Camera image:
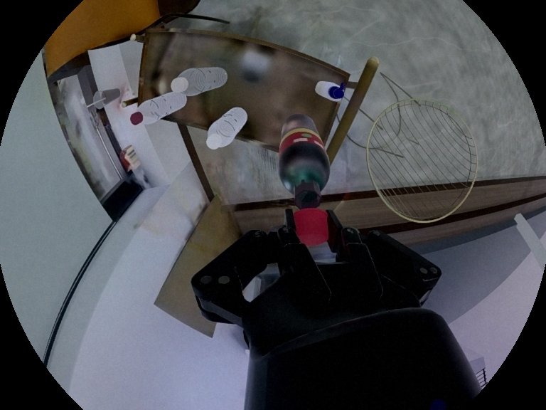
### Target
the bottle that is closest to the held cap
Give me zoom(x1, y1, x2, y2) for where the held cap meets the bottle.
zoom(260, 160, 360, 260)
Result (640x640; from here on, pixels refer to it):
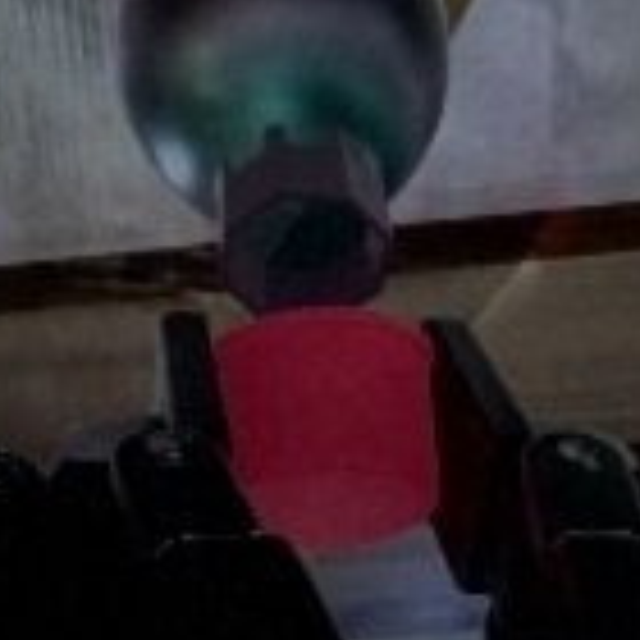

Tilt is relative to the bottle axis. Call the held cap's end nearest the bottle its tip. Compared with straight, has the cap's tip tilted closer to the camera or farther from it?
Closer to the camera.

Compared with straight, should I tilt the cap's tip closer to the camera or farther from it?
Farther from the camera.

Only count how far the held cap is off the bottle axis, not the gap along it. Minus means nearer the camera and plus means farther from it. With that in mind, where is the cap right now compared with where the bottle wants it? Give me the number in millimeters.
+4.9 mm

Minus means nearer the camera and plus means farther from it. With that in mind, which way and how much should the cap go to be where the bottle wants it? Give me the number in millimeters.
-4.9 mm

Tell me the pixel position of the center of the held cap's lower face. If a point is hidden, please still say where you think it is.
(315, 370)

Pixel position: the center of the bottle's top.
(304, 262)

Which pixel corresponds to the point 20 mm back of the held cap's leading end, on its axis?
(324, 507)

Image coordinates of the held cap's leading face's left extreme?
(194, 379)

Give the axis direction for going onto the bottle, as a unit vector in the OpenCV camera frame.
[0.07, -0.64, 0.77]

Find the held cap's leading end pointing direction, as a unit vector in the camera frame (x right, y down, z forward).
[0.03, -0.84, 0.54]

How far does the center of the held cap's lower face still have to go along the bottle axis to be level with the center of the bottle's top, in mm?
17.1 mm

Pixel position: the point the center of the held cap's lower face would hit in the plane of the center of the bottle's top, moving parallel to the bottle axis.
(307, 288)
